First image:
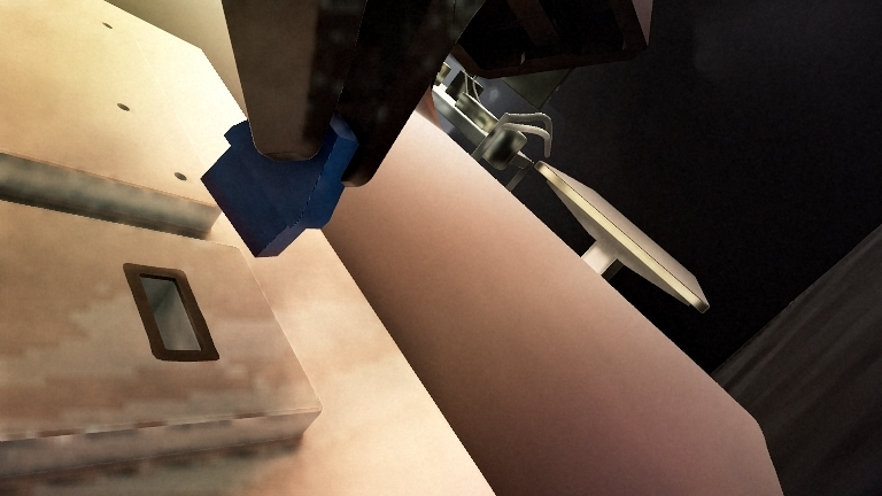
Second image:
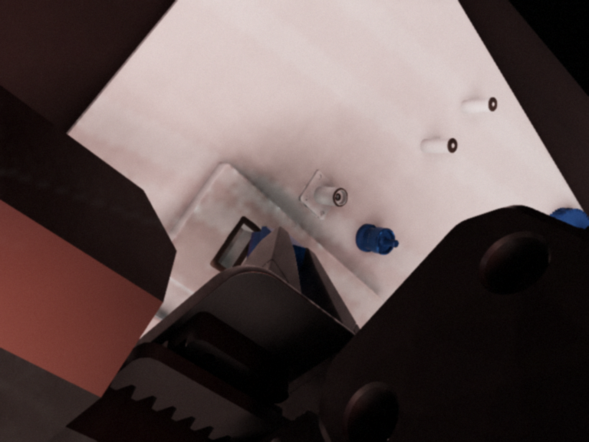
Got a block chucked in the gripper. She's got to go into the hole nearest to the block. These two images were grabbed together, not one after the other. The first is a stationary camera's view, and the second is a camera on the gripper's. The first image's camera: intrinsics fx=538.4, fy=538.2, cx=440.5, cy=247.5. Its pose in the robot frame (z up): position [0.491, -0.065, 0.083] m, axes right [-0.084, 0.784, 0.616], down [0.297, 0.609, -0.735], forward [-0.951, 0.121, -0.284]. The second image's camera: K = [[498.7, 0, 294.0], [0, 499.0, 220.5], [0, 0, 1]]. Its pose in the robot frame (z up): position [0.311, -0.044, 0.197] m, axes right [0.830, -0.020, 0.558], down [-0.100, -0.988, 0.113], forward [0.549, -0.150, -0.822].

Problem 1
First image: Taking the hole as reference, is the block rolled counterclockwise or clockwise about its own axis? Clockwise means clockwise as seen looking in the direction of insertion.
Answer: counterclockwise
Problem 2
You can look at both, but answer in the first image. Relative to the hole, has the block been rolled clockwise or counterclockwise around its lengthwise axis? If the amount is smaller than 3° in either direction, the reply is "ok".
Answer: counterclockwise
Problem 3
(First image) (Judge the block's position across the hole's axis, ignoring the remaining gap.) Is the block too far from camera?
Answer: Yes
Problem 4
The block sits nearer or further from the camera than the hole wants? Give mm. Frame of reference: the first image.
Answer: Further, 4 mm.
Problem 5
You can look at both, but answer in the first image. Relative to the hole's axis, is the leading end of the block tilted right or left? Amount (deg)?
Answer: 9.0° left
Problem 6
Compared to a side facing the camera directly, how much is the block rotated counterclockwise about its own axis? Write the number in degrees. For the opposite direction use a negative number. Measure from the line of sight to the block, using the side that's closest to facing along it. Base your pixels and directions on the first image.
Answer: -28.4
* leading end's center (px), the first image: (239, 218)
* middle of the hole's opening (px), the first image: (171, 310)
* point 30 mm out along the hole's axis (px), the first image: (254, 187)
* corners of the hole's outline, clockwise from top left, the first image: (137, 272), (175, 277), (205, 350), (165, 349)
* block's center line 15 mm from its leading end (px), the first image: (293, 162)
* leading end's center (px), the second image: (254, 257)
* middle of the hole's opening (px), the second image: (237, 247)
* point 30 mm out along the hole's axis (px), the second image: (275, 260)
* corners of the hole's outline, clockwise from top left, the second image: (243, 222), (256, 232), (230, 271), (217, 262)
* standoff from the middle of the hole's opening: 22 mm
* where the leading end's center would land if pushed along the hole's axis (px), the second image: (228, 248)
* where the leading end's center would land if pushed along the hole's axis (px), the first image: (182, 302)
